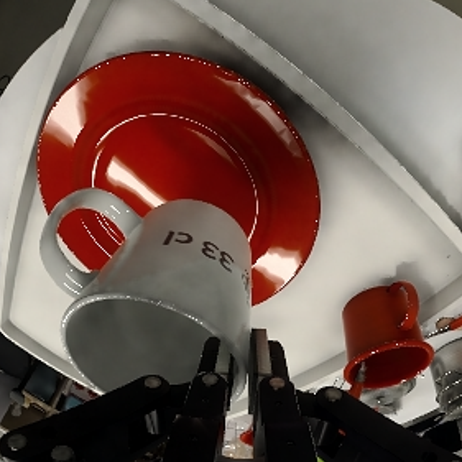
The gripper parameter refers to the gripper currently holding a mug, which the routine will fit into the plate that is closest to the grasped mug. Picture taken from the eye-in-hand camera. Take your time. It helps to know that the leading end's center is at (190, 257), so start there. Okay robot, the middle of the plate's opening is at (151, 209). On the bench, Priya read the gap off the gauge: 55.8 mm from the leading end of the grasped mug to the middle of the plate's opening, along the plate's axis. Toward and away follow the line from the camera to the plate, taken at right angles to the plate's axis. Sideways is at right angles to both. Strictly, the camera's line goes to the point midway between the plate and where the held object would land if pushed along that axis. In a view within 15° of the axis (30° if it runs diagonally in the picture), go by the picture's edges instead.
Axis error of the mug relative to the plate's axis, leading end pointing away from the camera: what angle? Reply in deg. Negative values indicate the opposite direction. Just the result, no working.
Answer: 11
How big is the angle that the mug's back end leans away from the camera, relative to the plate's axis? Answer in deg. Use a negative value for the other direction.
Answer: -11
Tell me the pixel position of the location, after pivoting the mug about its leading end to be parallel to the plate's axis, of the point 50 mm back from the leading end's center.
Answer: (169, 316)
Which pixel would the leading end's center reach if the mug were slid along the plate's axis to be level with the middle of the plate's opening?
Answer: (207, 211)
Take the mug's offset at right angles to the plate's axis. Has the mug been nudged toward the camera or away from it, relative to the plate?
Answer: Toward it
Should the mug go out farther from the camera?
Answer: Yes
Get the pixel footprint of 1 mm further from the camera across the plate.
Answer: 0.9
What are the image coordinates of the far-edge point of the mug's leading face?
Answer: (167, 297)
